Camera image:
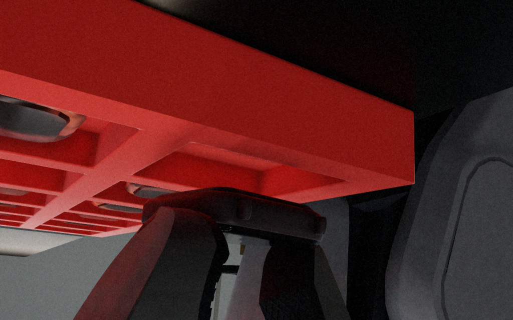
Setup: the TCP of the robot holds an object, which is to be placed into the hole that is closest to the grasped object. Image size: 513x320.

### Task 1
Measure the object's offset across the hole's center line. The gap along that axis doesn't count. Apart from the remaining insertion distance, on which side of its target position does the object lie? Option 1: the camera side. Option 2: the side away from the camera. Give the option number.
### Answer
1
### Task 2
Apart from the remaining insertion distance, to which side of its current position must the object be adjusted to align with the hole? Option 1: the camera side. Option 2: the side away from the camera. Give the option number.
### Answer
2
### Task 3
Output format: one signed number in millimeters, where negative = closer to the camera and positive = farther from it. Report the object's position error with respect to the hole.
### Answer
-22
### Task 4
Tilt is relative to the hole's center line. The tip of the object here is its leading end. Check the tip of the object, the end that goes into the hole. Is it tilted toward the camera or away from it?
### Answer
Toward the camera
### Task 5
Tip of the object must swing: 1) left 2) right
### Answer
1
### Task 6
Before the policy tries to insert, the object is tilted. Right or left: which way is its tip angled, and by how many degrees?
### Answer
Right, 2 degrees
